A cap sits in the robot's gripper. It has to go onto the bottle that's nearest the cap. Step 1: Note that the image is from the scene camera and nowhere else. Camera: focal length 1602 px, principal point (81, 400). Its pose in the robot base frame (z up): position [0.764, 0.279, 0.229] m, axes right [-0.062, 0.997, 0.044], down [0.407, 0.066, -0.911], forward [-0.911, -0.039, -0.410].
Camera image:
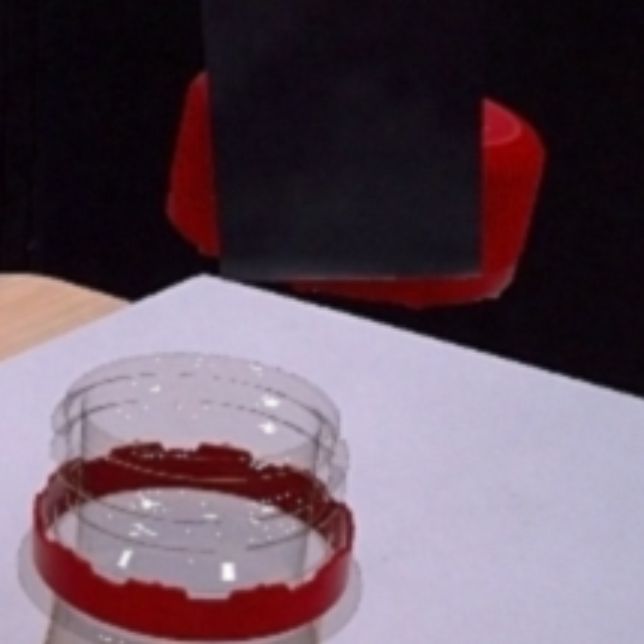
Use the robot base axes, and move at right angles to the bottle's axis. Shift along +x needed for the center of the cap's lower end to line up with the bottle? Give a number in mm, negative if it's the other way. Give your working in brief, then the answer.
Move right ≈ -10.4 mm, along [0.08, 1.00, 0.00]
Move to the far side ≈ 0.3 mm, along [-1.00, 0.08, 0.00]
x: -10.4 × 0.08 + 0.3 × -1.0 = -1.1 mm
So: -1.1
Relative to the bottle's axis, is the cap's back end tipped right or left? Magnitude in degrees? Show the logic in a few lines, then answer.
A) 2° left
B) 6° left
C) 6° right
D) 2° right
Lower end at (337, 240)
10 mm back along its center line: (362, 128)
If it were straight, that would be at (350, 126)
The difference has a component of 12.5 px right
At about 12.16 px/mm, that's 12.5 / 12.16 = 1.0 mm
Its back end leans asin(1.0 / 10) = 6° that way, so its lower end points left
So: C
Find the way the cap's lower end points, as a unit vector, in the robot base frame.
[-0.02, -0.10, -0.99]
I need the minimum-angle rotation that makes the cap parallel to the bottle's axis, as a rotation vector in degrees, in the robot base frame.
[6, -1, 0]
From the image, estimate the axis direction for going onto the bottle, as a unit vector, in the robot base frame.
[0.00, 0.00, -1.00]
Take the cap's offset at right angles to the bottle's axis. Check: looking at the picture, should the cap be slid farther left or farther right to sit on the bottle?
Farther left
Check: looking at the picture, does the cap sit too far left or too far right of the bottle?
Too far right
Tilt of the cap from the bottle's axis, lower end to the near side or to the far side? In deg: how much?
0°
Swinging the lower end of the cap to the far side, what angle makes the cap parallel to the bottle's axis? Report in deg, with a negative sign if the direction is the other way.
0
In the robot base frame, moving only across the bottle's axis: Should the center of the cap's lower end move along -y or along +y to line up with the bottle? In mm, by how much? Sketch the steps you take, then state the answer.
Move right ≈ -10.4 mm, along [0.08, 1.00, 0.00]
Move to the far side ≈ 0.3 mm, along [-1.00, 0.08, 0.00]
y: -10.4 × 1.0 + 0.3 × 0.08 = -10.4 mm
So: -y, 10.4 mm
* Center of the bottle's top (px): (202, 404)
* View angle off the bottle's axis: 66°
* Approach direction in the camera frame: [-0.04, 0.91, 0.41]
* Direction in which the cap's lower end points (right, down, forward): [-0.14, 0.89, 0.43]
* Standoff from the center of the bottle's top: 16.7 mm
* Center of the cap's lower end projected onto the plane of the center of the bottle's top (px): (317, 417)
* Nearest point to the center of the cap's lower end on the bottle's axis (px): (216, 229)
